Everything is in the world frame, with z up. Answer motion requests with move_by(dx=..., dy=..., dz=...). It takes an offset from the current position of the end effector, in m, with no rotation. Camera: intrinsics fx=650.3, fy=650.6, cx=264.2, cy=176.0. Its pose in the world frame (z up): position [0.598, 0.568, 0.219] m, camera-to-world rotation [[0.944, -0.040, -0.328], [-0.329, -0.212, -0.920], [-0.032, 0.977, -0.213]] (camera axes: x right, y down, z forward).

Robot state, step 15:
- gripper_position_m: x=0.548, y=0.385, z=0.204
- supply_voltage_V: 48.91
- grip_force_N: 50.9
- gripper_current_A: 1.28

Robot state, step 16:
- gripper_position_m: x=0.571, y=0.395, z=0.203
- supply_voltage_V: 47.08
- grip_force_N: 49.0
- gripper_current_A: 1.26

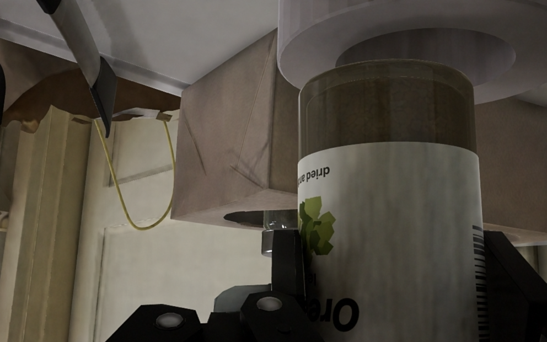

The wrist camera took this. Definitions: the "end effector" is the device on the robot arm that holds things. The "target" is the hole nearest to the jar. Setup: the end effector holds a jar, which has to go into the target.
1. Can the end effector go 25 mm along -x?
move_by(dx=-0.025, dy=0.000, dz=0.000)
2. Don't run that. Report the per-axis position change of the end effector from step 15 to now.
x=0.023, y=0.010, z=-0.001
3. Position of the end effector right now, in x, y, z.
x=0.571, y=0.395, z=0.203
